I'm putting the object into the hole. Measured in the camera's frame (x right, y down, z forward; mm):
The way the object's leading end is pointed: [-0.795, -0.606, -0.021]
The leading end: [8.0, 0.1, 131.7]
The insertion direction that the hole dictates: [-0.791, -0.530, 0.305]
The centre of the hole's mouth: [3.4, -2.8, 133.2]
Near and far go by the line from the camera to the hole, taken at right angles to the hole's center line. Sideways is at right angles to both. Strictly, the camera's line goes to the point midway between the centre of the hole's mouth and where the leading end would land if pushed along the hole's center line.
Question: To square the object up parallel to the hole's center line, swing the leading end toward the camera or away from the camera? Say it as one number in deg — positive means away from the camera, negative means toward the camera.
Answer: 19

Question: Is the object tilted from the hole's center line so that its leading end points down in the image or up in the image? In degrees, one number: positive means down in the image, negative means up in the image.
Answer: -4

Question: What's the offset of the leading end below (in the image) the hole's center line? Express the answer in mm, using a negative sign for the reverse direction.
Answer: 0

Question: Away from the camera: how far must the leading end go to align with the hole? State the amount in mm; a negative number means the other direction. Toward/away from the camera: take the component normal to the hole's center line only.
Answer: 0
